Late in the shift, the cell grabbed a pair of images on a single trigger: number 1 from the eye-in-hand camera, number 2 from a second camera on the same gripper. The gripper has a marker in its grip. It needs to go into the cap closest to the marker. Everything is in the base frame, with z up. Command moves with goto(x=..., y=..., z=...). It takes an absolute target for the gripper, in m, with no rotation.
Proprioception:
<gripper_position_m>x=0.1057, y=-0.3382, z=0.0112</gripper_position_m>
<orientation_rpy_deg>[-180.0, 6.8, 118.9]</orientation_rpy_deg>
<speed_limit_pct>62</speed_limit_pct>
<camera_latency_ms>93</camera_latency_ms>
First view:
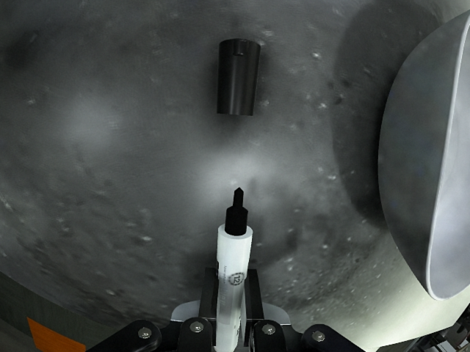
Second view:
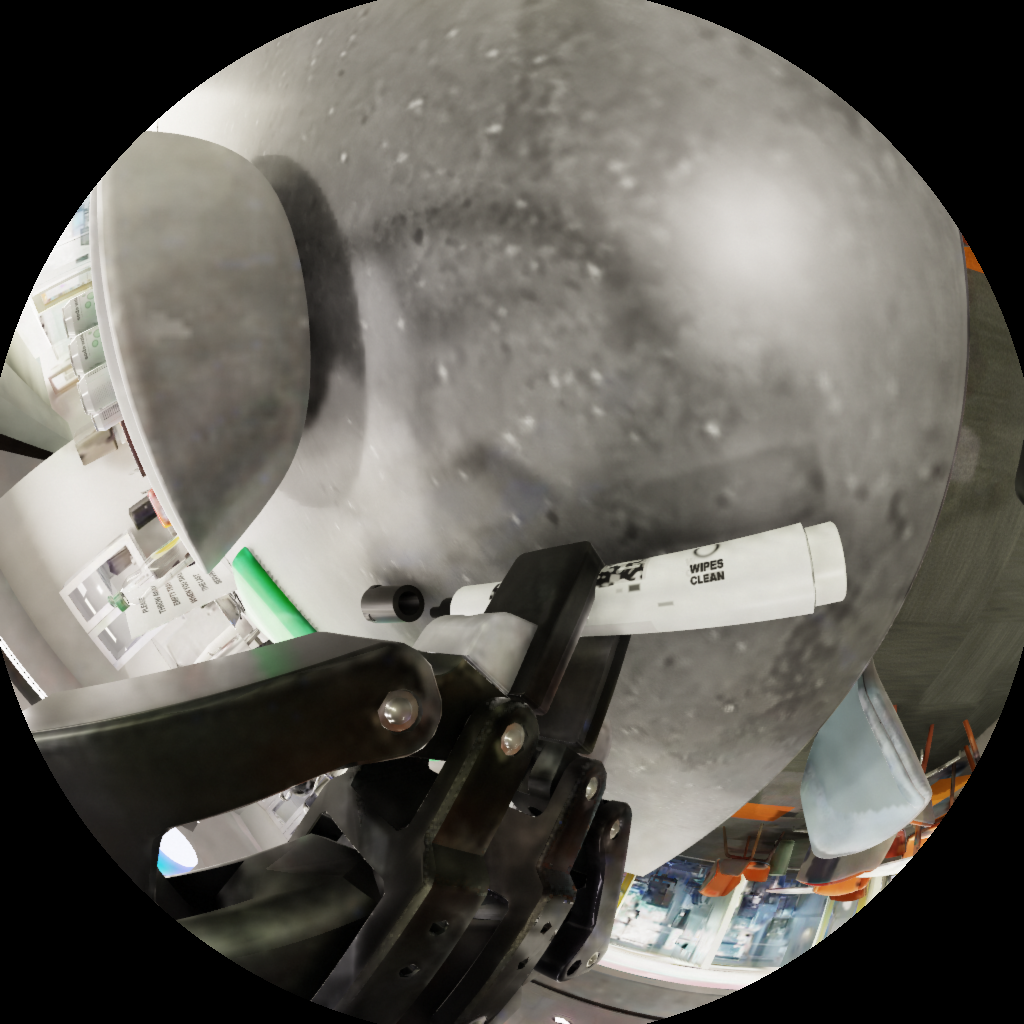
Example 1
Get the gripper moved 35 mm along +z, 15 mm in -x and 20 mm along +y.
goto(x=0.0907, y=-0.3182, z=0.0462)
